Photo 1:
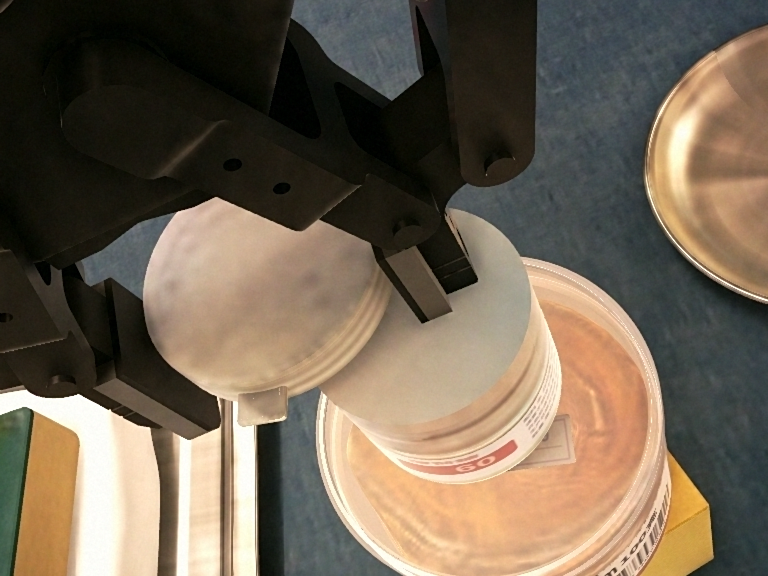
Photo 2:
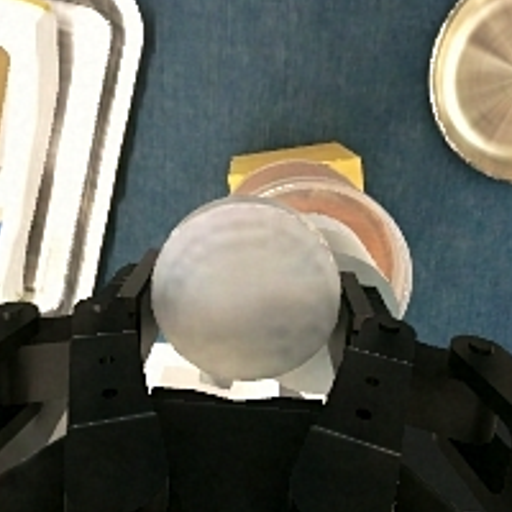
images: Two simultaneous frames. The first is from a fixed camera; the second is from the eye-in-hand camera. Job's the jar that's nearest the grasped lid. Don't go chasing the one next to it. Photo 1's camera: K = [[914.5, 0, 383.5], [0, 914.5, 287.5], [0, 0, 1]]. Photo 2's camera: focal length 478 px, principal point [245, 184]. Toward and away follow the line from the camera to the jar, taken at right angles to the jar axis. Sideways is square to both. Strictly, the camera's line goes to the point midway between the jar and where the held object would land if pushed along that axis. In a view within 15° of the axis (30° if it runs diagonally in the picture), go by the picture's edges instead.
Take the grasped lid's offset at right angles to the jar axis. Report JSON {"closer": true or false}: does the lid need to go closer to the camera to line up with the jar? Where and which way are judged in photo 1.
{"closer": true}
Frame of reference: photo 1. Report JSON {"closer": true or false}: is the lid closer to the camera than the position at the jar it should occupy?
{"closer": false}
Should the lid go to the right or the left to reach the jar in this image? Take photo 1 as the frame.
The right
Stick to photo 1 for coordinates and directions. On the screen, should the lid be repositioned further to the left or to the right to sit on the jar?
It should be repositioned further to the right.
